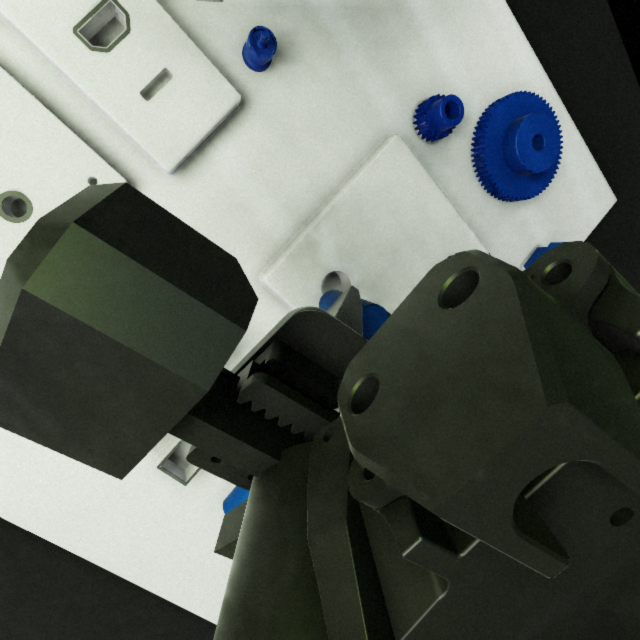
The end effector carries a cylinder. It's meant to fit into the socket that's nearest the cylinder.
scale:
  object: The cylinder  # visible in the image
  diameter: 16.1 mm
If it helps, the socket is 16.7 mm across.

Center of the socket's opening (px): [336, 287]
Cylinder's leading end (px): [333, 304]
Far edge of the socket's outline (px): [350, 291]
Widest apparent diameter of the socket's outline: 32 px
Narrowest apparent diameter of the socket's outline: 29 px
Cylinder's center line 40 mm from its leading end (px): [363, 319]
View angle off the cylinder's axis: 21.2°
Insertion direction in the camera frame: [-0.33, -0.16, 0.93]
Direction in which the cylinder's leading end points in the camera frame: [-0.30, -0.19, 0.94]
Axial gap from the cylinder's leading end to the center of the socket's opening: 0.4 cm
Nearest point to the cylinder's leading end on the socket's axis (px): [339, 287]
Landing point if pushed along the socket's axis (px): [330, 303]
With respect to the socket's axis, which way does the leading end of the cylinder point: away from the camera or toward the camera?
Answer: Away
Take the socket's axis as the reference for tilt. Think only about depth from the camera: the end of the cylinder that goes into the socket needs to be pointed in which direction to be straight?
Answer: Toward the camera
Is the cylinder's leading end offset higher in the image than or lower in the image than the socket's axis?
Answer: Lower
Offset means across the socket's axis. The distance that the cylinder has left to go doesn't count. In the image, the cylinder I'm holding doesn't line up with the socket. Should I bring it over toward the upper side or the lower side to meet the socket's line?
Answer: upper
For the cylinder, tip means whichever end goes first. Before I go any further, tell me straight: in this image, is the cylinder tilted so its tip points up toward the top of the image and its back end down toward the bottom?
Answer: Yes
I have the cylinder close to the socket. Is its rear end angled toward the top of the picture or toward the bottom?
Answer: Bottom
